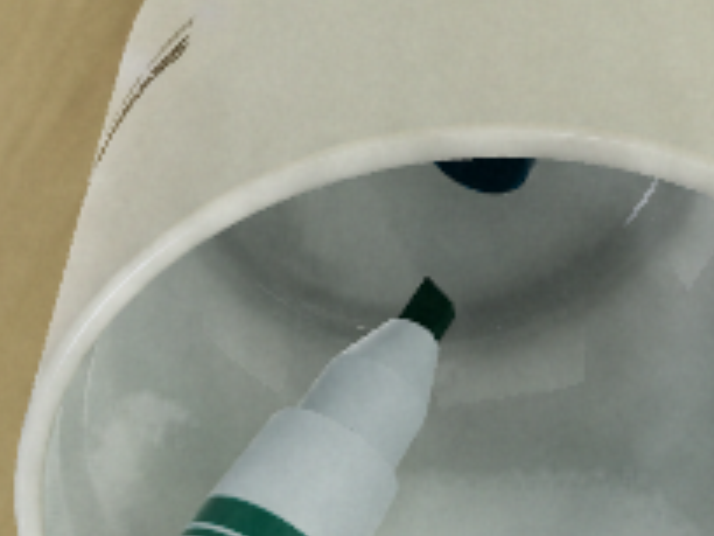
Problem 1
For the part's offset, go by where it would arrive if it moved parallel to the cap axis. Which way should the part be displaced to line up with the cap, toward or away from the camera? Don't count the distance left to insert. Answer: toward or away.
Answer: away
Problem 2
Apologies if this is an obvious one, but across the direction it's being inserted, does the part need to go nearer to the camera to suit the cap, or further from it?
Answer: further
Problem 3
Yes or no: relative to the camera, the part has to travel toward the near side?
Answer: No
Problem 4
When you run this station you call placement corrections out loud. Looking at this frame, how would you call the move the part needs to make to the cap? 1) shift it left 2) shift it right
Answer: 1
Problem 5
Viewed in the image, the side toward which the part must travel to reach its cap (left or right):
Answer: Left
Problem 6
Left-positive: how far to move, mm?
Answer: 5 mm
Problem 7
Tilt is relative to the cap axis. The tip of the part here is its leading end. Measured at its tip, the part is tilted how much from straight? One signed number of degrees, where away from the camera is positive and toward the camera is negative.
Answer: -2°
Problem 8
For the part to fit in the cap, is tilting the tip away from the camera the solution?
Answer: Yes
